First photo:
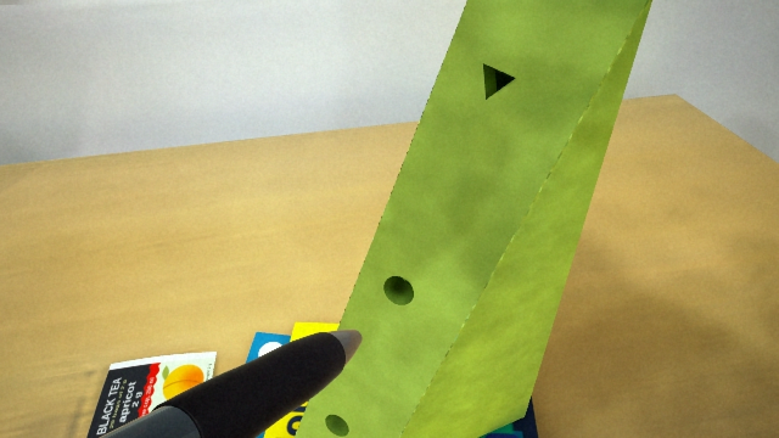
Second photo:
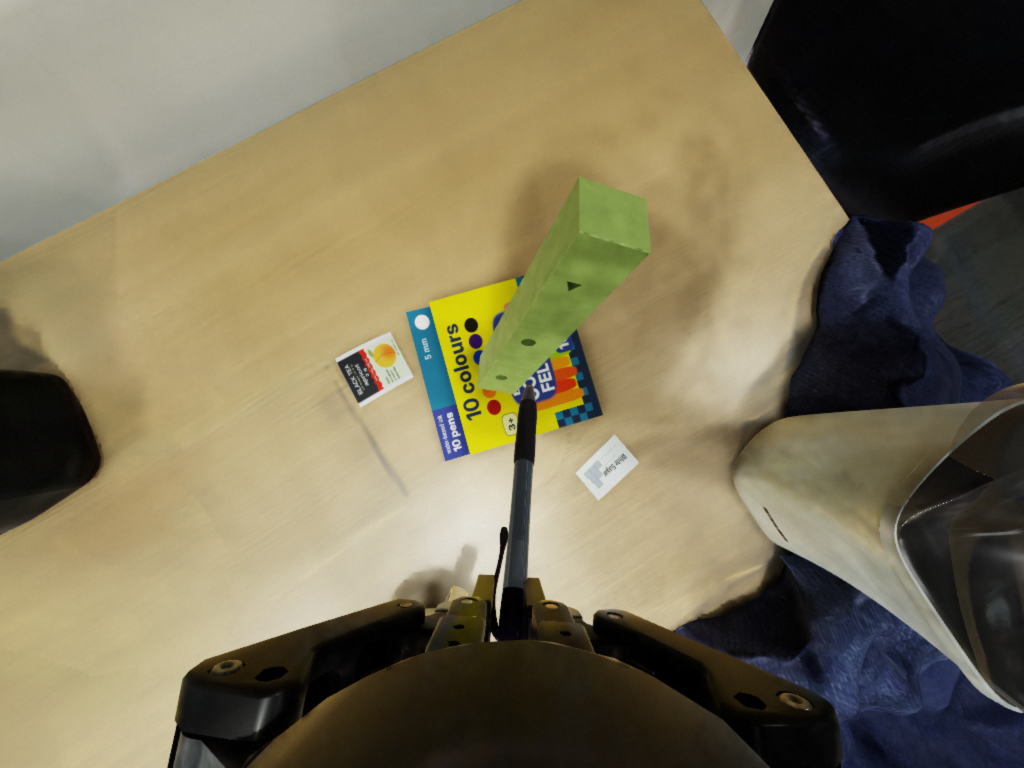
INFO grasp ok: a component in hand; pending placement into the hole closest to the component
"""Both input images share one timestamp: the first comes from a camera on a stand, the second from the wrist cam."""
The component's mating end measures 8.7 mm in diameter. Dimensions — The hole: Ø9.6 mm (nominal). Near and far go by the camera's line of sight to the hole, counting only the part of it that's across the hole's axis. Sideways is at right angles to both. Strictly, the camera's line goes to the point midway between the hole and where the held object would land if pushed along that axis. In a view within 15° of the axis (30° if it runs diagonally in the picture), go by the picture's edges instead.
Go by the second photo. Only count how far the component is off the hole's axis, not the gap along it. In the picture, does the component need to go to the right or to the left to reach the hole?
It needs to go to the left.

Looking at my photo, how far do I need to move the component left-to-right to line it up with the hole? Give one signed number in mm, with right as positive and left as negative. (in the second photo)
-2 mm

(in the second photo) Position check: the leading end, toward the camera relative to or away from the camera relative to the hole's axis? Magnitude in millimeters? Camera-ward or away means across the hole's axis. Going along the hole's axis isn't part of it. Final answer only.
6 mm toward

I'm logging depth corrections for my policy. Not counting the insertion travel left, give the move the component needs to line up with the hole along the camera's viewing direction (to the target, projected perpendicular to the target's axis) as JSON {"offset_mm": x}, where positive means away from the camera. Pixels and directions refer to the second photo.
{"offset_mm": 6}

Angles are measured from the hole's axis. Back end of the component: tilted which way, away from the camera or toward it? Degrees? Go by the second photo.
Toward the camera, 18°

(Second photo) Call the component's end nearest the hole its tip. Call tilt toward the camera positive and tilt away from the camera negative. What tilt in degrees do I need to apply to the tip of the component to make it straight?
+18°
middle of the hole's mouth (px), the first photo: [398, 290]
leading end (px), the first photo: [355, 337]
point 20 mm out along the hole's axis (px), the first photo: [369, 327]
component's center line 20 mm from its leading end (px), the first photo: [308, 364]
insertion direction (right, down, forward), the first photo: [0.40, -0.34, 0.85]
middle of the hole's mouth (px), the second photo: [528, 342]
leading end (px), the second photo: [529, 385]
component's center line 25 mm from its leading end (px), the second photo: [526, 419]
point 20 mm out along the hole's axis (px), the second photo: [526, 370]
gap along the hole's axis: 32 mm
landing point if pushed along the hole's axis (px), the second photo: [531, 338]
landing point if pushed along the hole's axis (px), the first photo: [406, 275]
